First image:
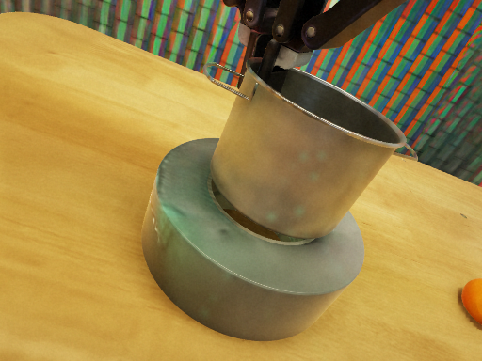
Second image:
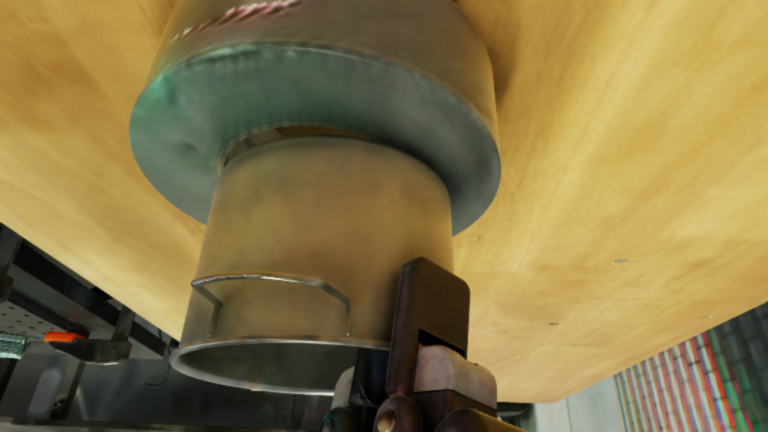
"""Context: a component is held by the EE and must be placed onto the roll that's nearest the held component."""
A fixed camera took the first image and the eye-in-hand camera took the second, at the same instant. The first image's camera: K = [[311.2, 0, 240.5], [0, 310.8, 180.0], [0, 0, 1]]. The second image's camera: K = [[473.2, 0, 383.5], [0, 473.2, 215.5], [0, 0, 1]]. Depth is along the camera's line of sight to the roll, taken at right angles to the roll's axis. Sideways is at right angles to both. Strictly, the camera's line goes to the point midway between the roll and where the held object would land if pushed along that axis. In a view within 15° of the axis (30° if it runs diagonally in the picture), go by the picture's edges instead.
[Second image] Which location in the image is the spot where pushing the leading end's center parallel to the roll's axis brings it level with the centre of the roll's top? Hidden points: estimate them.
(336, 192)
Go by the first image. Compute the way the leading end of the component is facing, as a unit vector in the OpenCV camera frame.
[-0.38, 0.78, 0.50]
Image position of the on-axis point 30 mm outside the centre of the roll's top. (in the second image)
(311, 255)
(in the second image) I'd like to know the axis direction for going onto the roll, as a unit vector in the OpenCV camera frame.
[0.04, -0.87, 0.49]
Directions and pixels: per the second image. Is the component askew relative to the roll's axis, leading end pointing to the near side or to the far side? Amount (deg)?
Near side, 1°
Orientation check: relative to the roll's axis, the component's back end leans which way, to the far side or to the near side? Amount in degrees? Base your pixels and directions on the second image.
Far side, 1°
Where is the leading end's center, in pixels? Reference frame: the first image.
(273, 190)
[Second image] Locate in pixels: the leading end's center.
(335, 199)
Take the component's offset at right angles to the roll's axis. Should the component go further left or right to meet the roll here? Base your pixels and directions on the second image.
left
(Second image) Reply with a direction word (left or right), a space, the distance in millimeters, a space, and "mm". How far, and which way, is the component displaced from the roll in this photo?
right 6 mm
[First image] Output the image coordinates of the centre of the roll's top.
(266, 197)
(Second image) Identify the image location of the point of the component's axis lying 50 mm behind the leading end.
(326, 322)
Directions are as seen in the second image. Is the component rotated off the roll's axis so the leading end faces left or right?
Left
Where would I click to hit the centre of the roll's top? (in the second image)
(320, 187)
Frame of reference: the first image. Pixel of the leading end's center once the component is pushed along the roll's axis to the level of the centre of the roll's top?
(271, 193)
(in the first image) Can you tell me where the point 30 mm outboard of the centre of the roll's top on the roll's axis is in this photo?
(286, 160)
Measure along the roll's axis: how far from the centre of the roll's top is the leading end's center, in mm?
3 mm
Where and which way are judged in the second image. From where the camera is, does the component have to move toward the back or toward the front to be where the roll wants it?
front
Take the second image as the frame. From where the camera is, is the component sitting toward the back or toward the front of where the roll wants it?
back
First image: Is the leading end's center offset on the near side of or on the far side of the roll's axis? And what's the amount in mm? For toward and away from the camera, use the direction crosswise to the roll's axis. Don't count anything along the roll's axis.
Far side, 7 mm
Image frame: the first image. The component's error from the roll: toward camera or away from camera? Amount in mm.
Away from camera, 7 mm.
